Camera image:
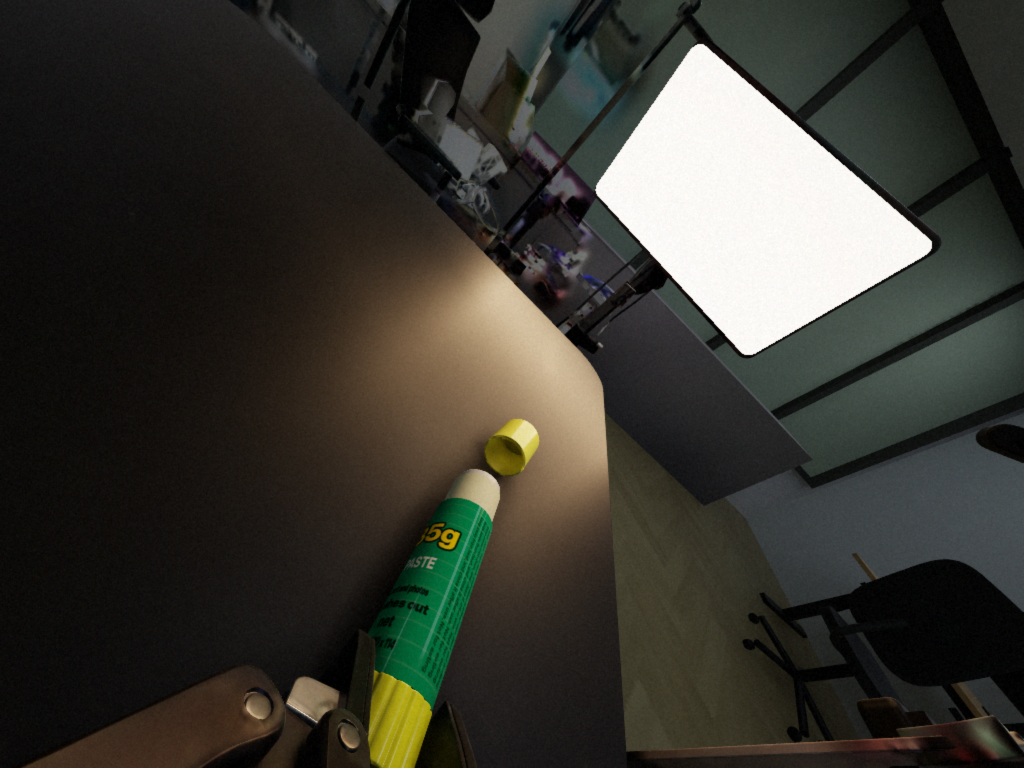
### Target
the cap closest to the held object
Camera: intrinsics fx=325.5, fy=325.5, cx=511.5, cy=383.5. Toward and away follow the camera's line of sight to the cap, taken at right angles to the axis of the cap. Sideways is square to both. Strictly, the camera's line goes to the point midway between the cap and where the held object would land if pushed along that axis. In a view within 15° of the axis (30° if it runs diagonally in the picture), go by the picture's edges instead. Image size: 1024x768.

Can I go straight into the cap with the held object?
Not yet. Swing the held object's rear end 13° left, pivoting on its leading end. Then guide it straight in.
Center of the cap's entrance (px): [504, 456]
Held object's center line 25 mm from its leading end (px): [463, 521]
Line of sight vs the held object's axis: 47°
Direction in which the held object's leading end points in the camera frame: [0.22, -0.43, 0.88]
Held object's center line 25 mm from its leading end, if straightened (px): [455, 513]
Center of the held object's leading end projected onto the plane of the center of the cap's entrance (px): [504, 456]
